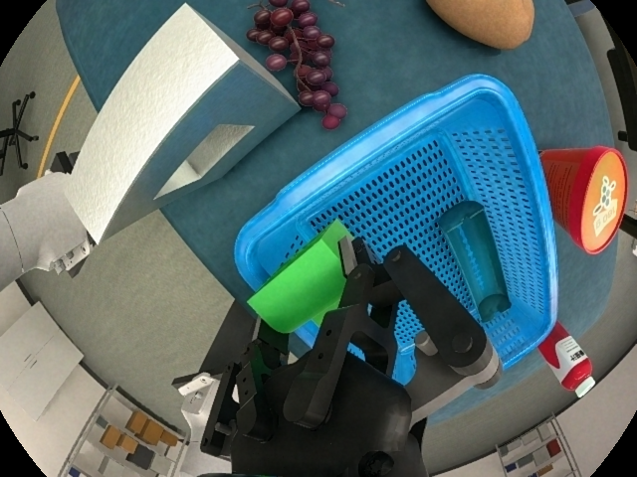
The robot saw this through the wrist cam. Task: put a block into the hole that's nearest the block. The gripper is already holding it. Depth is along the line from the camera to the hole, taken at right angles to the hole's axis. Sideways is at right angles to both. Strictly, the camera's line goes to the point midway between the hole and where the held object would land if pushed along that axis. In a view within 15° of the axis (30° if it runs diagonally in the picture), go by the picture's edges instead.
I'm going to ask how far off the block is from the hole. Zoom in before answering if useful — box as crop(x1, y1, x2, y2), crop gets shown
crop(60, 20, 370, 330)
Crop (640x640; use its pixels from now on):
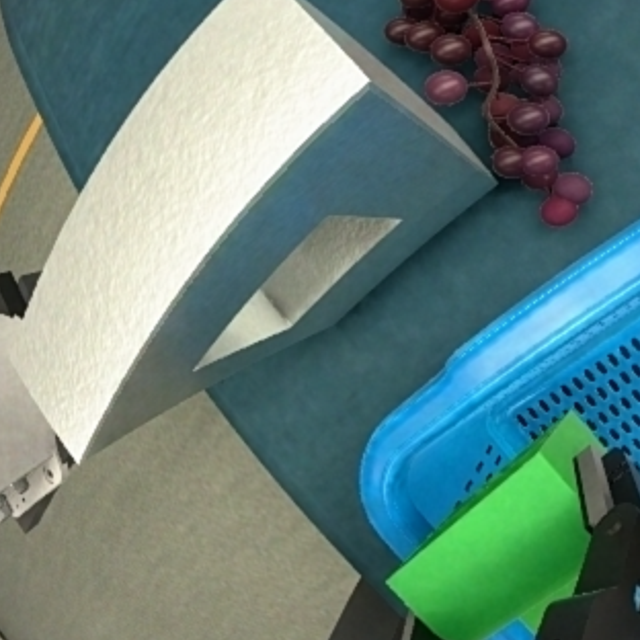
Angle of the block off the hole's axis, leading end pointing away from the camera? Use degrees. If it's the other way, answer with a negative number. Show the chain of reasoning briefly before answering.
Leading end at (486, 487)
30 mm back along its center line: (548, 555)
If it were straight, that would be at (542, 550)
The difference has a component of 9.7 px towards the camera
At about 1.34 px/mm, that's 9.7 / 1.34 = 7.2 mm
Its tail end leans asin(7.2 / 30) = 14° that way, so its leading end points away from the camera
Final answer: 14
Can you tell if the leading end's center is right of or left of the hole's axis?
Right
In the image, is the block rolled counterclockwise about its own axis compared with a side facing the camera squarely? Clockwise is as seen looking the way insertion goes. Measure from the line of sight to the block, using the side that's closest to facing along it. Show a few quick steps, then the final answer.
Across its leading end, its midline runs from (424, 540) to (558, 425)
Square to the camera, that would run from (415, 551) to (558, 423)
So it's rolled about 24° counterclockwise
Final answer: Yes
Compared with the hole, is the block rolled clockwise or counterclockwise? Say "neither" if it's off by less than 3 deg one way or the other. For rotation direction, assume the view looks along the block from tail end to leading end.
neither
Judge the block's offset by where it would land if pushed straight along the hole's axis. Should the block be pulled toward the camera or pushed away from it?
pushed
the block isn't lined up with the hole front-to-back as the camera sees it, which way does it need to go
back, away from the camera
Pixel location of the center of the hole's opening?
(304, 284)
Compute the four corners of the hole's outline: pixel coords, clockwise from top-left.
(328, 215), (403, 219), (290, 327), (192, 371)
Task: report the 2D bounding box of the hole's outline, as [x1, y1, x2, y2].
[192, 215, 403, 371]
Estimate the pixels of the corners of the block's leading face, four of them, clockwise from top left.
(455, 508), (571, 408), (539, 451), (384, 582)
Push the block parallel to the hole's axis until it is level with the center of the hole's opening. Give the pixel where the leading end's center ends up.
(305, 271)
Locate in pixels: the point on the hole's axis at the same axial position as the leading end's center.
(473, 485)
